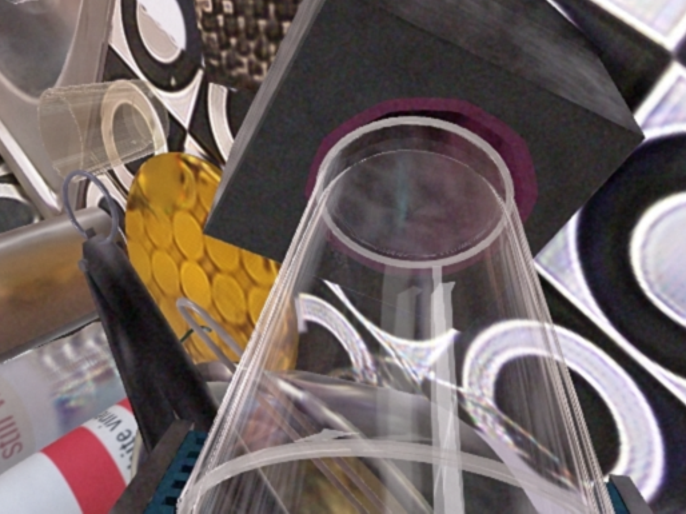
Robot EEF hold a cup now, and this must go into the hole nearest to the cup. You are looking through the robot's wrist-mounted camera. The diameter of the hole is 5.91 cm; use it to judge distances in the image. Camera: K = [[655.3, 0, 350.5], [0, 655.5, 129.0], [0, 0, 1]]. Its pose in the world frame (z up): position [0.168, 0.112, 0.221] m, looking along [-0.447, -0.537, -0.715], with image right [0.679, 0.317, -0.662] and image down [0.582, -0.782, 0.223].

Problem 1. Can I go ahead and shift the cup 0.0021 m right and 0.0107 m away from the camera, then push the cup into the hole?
No. Swing the cup's rear end 4° right, pivoting on its leading end. Then make that move, and push it straight in.
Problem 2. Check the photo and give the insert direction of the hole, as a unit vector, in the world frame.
[-0.67, 0.00, -0.75]
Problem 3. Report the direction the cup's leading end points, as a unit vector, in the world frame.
[-0.62, 0.05, -0.78]
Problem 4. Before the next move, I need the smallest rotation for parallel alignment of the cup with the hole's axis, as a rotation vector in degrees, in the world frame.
[-2, 3, 2]
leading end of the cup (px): (413, 195)
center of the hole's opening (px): (420, 194)
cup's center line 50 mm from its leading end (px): (404, 357)
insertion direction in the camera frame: [0.04, -0.55, 0.83]
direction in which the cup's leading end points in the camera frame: [0.11, -0.58, 0.81]
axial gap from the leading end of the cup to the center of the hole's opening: 0.0132 m
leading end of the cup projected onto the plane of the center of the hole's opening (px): (411, 165)
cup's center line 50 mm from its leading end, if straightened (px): (422, 354)
